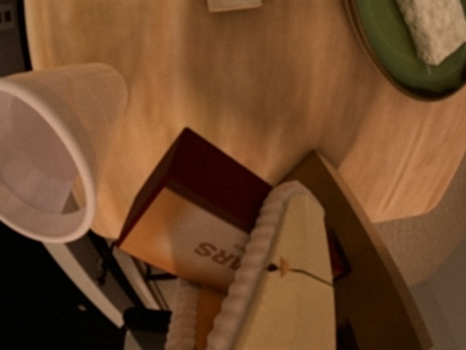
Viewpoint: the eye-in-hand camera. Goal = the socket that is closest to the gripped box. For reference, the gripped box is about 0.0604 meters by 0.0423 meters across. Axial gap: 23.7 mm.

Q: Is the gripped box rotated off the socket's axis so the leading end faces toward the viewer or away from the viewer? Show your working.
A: If it were straight, the gripped box would be seen about 40° from end-on
It's seen about 42° from end-on
Its tail end leans 42 - 40 = 2° away from the viewer, so its leading end points toward the viewer
Final answer: toward
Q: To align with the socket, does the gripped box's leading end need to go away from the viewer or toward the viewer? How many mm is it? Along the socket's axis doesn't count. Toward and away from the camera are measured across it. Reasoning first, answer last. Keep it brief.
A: Leading end at (301, 268), socket at (312, 268)
Gap along the axis ≈ 23.7 mm
Pushed straight in, it lands at (318, 274)
Its miss has a component of 8.2 px toward the viewer
Scale that way ≈ 0.97 px/mm
Offset = 8.2 / 0.97 = 8.5 mm
Final answer: away, 8.5 mm
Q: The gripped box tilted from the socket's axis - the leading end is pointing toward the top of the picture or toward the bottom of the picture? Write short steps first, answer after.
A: Leading end at (301, 268)
50 mm back along its center line: (250, 243)
If it were straight, that would be at (249, 248)
The difference has a component of 4.9 px toward the top of the picture
At about 1.67 px/mm, that's 4.9 / 1.67 = 2.9 mm
Its tail end leans asin(2.9 / 50) = 3° that way, so its leading end points toward the bottom of the picture
Final answer: down
